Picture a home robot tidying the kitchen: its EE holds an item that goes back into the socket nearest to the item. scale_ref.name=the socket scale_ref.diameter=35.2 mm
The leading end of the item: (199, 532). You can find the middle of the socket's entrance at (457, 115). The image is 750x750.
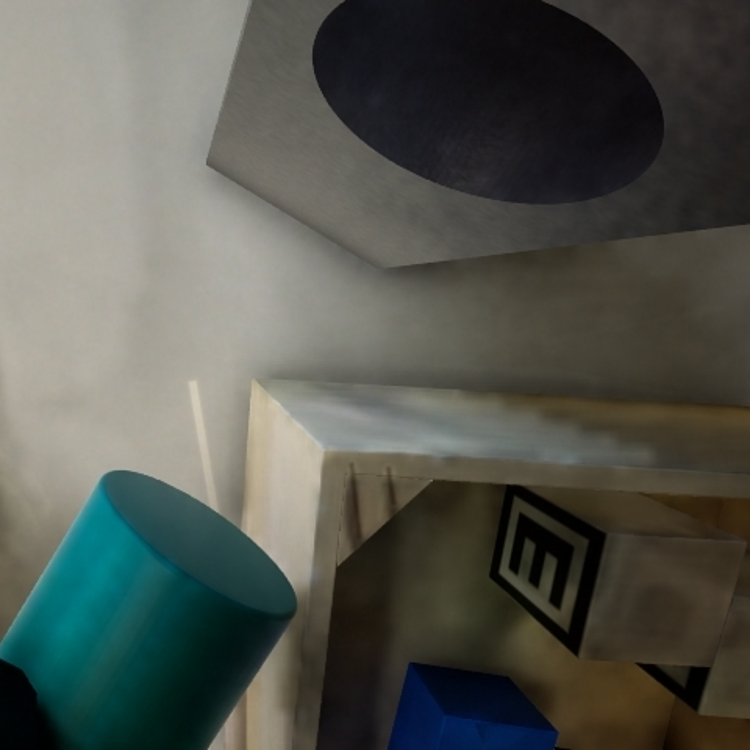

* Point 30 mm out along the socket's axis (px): (306, 353)
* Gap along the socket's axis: 56.5 mm
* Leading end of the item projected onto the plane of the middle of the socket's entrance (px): (455, 128)
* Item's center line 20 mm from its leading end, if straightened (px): (124, 650)
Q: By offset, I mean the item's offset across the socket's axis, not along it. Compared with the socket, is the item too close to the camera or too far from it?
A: Too far
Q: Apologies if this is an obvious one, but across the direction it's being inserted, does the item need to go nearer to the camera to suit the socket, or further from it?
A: nearer
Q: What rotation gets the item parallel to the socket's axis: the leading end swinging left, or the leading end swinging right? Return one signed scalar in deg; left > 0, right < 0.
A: -1
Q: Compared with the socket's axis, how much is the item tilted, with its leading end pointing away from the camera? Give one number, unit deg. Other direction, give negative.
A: 5
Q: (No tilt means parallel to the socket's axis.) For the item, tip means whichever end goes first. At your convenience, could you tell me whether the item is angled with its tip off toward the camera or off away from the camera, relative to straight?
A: Away
